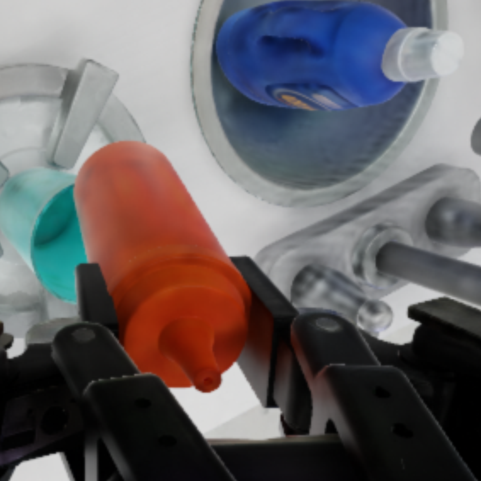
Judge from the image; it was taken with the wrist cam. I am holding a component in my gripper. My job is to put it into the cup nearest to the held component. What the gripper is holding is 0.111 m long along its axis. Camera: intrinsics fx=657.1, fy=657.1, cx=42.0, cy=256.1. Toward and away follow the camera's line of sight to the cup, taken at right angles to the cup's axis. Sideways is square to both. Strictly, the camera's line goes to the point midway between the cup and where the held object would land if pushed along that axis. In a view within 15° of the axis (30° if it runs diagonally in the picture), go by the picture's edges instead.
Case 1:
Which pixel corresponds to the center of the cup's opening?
[92, 243]

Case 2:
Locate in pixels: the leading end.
[124, 189]

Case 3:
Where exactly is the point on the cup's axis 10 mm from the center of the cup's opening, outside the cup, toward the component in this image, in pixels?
[102, 250]

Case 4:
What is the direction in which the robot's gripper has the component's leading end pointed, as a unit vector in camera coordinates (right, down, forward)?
[-0.03, -0.42, 0.91]

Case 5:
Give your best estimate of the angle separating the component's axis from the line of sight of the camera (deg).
21 degrees

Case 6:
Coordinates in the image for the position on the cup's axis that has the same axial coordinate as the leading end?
[109, 255]

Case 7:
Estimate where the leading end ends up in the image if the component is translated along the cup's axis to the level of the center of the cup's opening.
[106, 182]

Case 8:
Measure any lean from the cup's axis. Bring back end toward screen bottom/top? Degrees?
Toward screen top, 15°

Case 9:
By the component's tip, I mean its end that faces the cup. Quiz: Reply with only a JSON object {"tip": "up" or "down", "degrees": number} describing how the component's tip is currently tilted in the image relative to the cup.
{"tip": "up", "degrees": 15}

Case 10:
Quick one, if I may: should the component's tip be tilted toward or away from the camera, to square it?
Toward
